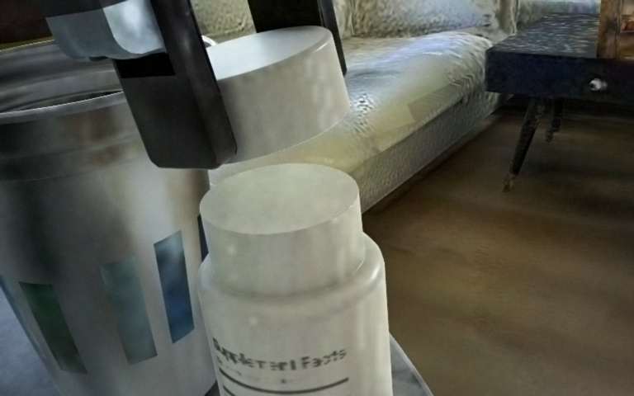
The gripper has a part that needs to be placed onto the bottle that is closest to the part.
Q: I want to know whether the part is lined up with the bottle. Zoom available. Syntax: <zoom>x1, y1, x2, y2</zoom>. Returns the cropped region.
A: <zoom>130, 0, 410, 280</zoom>
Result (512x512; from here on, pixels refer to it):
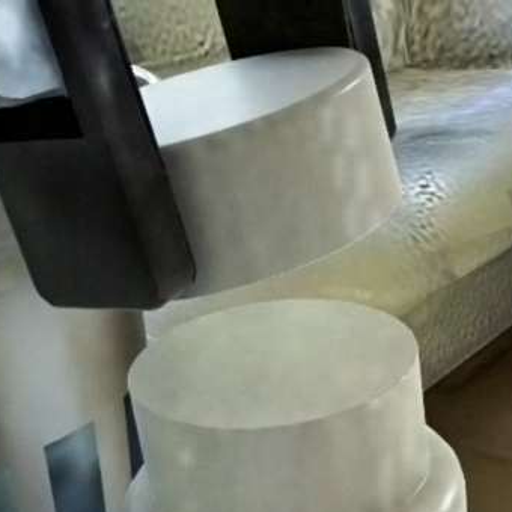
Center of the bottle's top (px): [272, 356]
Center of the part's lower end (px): [237, 231]
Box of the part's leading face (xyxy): [73, 170, 402, 306]
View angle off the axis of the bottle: 64.7 deg
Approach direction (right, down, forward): [0.09, 0.89, 0.44]
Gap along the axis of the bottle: 18.8 mm
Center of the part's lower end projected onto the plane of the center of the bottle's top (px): [254, 356]
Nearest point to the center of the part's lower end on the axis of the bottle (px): [255, 231]
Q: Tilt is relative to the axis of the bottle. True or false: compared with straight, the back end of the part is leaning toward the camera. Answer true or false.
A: false
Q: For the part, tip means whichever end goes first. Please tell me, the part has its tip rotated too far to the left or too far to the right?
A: Too far to the right.
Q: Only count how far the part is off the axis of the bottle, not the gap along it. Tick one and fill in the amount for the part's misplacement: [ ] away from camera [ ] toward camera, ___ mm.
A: Away from camera, 0.8 mm
